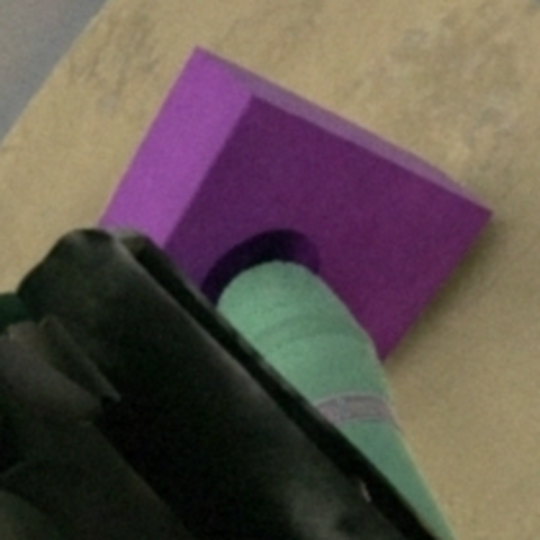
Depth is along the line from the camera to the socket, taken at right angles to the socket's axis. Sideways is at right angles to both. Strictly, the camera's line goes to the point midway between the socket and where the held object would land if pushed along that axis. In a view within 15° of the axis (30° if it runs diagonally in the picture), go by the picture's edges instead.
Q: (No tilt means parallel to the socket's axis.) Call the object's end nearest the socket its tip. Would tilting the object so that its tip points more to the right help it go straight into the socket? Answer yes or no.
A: no
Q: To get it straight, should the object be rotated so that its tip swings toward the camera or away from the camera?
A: Toward the camera
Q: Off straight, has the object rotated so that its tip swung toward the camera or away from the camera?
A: Away from the camera
